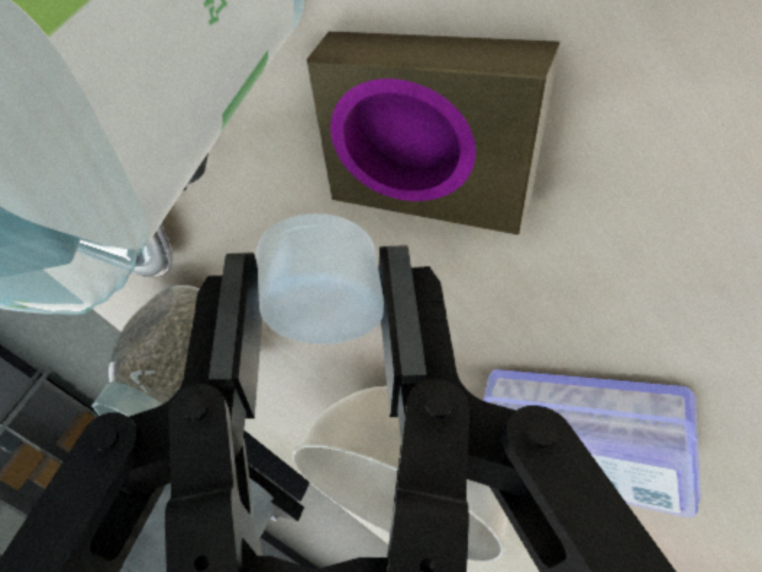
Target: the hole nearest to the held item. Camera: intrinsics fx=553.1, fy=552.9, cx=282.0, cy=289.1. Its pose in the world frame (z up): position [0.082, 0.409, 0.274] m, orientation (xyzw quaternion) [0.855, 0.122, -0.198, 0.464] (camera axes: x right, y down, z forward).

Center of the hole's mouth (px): (399, 145)
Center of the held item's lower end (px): (315, 254)
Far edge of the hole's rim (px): (377, 182)
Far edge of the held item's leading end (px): (300, 287)
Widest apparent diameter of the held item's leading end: 118 px
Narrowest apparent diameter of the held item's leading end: 75 px
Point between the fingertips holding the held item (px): (317, 288)
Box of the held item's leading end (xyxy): [256, 212, 374, 288]
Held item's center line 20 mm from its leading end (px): (315, 315)
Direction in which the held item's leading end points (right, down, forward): [0.04, -0.81, 0.59]
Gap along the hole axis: 0.042 m
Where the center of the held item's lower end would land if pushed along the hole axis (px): (373, 156)
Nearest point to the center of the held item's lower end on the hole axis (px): (342, 247)
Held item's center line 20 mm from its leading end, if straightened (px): (282, 310)
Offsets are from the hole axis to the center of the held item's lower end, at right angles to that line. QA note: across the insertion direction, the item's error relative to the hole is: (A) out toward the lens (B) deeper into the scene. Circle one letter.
B
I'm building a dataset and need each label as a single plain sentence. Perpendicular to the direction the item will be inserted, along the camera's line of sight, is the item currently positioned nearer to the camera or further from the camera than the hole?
It is positioned further from the camera.
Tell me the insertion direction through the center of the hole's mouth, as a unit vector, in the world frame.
[0.00, 0.00, -1.00]
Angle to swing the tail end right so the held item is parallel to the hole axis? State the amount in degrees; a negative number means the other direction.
-23
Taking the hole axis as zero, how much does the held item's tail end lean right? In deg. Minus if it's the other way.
23
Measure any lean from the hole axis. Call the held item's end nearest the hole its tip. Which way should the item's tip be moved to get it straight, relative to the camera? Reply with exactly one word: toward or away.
toward
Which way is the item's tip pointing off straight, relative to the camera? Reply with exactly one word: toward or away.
away
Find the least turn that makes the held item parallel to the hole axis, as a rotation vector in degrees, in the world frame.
[3, -25, 0]
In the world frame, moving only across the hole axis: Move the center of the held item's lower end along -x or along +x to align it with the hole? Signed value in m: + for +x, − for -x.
0.007
